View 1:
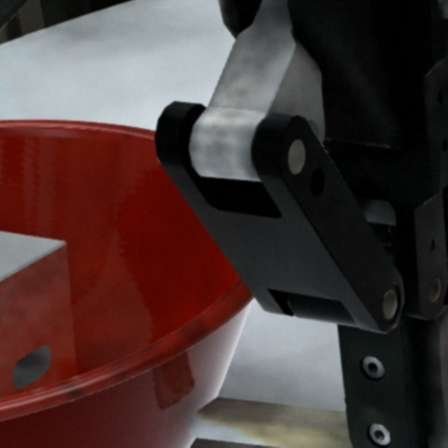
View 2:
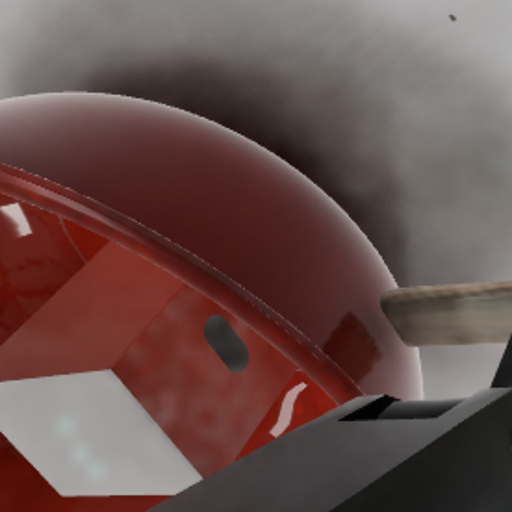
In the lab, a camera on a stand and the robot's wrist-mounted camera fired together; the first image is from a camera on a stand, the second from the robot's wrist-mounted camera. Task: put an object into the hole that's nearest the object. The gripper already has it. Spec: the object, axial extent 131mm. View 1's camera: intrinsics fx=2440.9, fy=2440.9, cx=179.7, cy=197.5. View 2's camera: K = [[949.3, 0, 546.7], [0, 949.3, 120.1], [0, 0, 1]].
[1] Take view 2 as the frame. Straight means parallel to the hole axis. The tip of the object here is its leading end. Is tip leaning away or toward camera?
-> away
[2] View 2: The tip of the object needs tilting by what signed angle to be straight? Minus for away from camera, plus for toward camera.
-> +3°
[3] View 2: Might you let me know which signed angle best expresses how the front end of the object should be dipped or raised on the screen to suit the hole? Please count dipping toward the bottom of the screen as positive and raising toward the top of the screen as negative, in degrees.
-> +3°
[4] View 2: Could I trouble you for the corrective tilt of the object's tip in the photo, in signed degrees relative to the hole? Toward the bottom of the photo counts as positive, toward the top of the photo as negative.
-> +3°
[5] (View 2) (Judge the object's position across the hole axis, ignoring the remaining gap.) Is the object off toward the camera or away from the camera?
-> away from the camera
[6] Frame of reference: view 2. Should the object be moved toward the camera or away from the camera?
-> toward the camera
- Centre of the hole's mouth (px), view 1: (32, 367)
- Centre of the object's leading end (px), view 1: (202, 416)
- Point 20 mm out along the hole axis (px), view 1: (108, 381)
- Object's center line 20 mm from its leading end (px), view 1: (285, 425)
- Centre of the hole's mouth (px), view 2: (226, 343)
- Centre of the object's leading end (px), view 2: (396, 318)
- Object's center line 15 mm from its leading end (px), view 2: (455, 315)
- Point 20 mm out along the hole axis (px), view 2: (294, 335)
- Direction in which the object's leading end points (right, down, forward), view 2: [-0.83, 0.15, 0.54]
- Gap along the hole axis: 44.5 mm
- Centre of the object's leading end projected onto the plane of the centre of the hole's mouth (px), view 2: (238, 338)
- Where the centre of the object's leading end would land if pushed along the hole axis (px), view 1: (29, 382)
